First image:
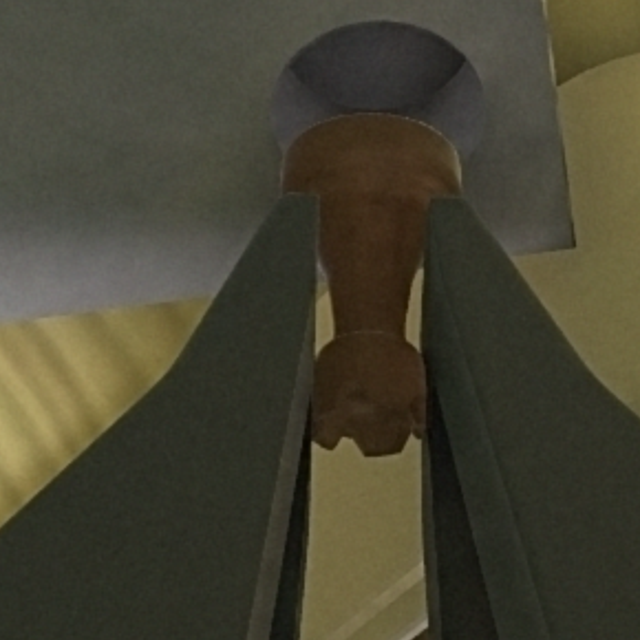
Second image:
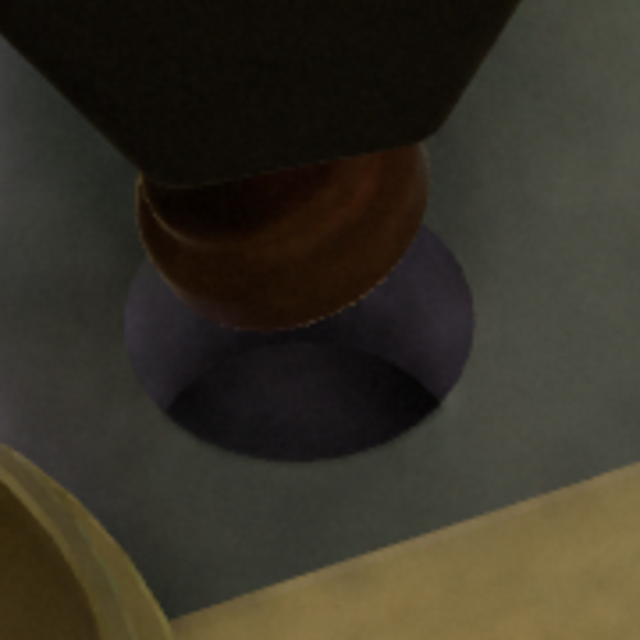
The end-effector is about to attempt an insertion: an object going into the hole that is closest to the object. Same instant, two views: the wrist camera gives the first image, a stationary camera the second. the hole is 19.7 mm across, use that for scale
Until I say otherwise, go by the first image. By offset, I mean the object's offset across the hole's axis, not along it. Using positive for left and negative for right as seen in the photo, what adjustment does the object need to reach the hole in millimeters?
-0.8 mm
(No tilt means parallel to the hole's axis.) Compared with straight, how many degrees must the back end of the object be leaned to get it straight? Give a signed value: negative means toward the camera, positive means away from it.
-19°
